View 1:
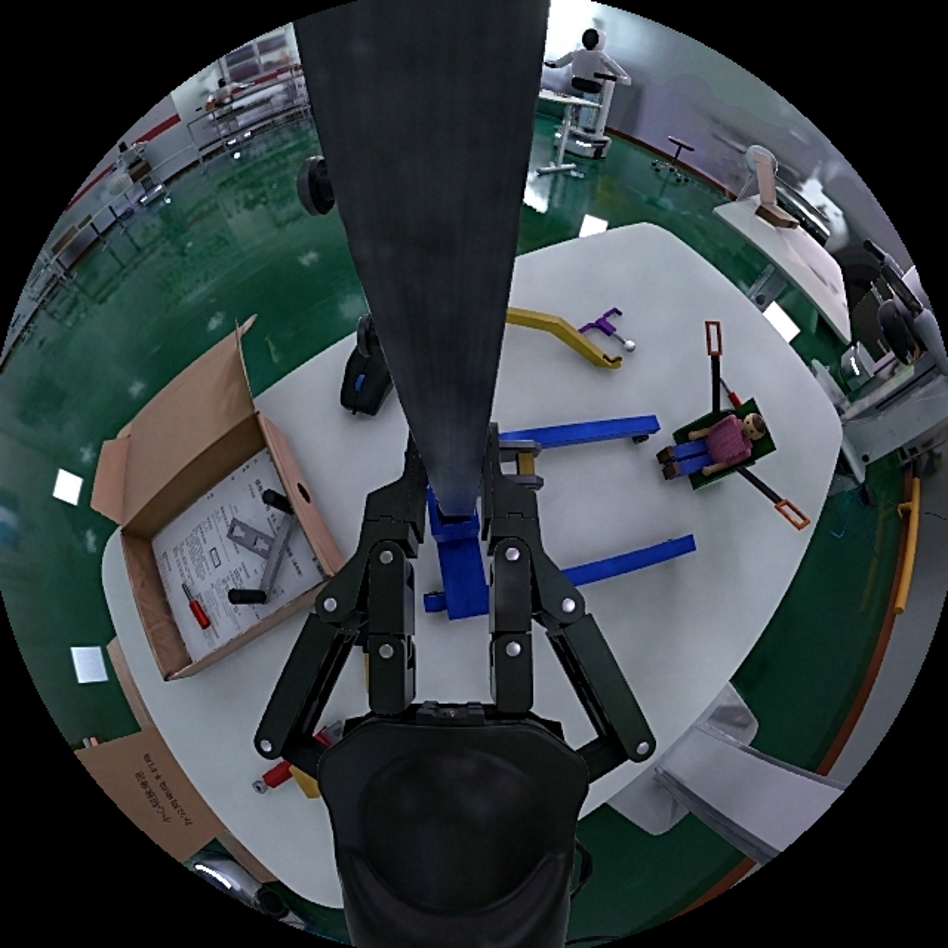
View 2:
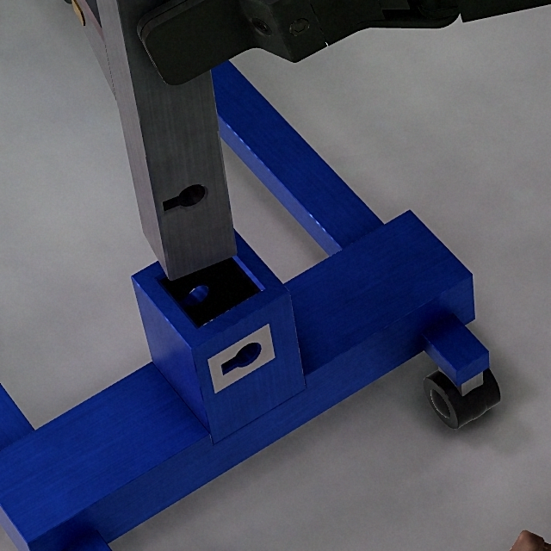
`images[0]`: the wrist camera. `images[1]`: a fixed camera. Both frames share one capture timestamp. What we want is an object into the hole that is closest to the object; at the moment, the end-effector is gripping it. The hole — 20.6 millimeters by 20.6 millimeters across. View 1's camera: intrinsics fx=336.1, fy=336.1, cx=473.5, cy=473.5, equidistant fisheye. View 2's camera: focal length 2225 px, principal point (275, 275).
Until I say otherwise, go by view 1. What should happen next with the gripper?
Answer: Turn the object 9 deg counterclockwise, as seen from its tail end. Move the object 4.4 mm left and 1.9 mm down in the image. Then slide it straight in.
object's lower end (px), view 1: (458, 500)
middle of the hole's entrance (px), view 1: (452, 508)
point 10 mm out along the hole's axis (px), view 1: (451, 504)
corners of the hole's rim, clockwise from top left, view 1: (434, 495), (465, 490), (470, 521), (438, 526)
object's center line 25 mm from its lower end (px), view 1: (457, 490)
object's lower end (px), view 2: (190, 244)
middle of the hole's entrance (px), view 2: (209, 283)
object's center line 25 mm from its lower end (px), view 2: (179, 183)
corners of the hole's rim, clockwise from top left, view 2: (156, 278), (221, 240), (263, 288), (197, 327)
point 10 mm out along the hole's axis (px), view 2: (204, 260)
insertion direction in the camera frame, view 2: [0.11, 0.62, 0.78]
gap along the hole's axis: 13.5 mm
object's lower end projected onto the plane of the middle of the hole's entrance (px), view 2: (196, 275)
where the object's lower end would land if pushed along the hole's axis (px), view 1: (459, 505)

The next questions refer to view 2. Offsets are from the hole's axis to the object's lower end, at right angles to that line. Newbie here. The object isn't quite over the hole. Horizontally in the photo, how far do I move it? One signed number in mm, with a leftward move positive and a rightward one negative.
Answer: -2.9 mm

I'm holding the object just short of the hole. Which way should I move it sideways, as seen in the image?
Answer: Right.
